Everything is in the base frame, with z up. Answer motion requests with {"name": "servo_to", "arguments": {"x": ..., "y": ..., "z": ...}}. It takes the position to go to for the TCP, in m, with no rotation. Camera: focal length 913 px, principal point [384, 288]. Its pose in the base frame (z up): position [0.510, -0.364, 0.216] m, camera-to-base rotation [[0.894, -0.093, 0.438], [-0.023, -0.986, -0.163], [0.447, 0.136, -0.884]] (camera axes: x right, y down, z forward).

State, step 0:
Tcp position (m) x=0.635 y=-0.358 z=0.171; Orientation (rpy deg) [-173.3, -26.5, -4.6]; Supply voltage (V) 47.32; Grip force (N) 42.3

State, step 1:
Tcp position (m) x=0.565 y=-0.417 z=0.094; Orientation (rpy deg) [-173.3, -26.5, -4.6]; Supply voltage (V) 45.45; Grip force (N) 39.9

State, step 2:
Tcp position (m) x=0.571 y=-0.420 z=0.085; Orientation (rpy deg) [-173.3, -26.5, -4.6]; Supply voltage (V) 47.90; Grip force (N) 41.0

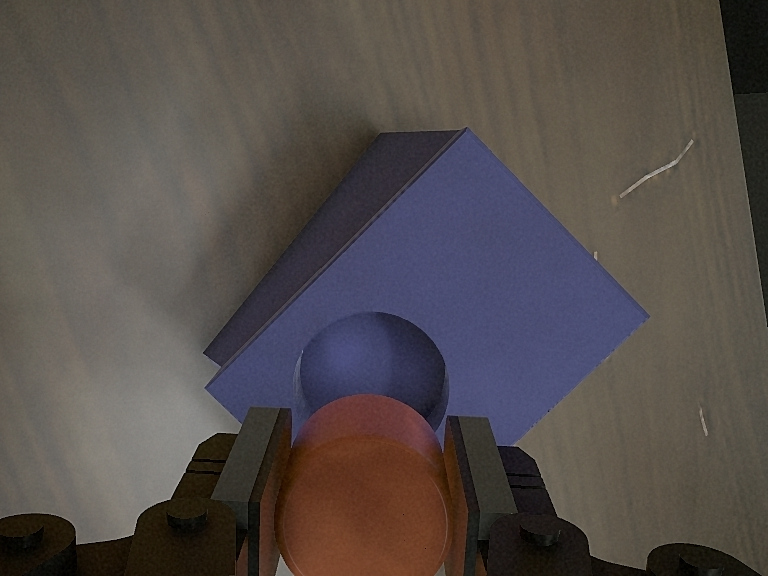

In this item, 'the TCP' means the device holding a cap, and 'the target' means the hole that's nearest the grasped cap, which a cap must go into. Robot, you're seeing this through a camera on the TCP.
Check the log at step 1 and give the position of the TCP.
x=0.565 y=-0.417 z=0.094
